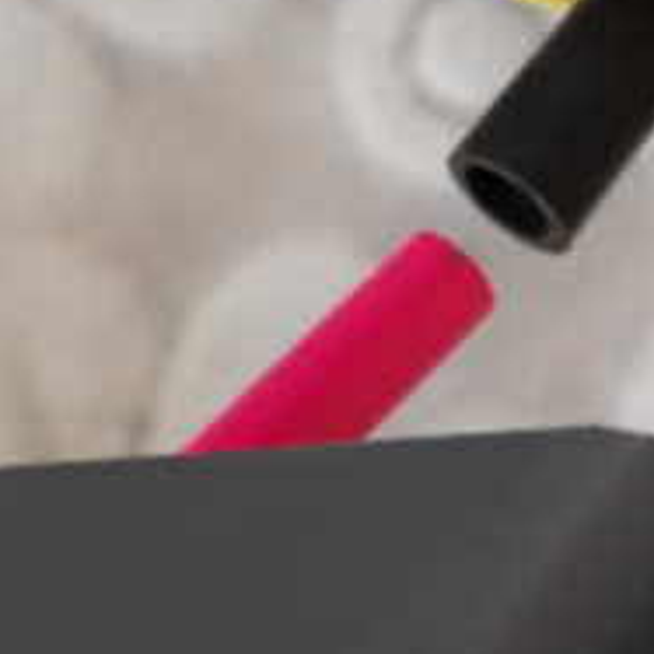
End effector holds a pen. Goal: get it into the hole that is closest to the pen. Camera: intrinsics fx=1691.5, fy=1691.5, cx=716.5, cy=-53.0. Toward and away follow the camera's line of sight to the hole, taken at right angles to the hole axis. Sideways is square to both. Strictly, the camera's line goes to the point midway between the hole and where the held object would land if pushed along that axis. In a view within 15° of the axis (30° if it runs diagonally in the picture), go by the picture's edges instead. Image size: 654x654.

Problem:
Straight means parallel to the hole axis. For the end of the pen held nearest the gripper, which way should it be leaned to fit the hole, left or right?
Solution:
right
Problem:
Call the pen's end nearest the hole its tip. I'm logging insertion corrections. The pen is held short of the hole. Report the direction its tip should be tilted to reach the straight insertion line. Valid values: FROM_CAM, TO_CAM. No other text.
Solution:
TO_CAM
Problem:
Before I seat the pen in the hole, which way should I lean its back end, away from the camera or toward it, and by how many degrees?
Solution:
Away from the camera, by 9.8 degrees.
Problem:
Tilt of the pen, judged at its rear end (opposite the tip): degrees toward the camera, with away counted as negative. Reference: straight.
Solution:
9.8°
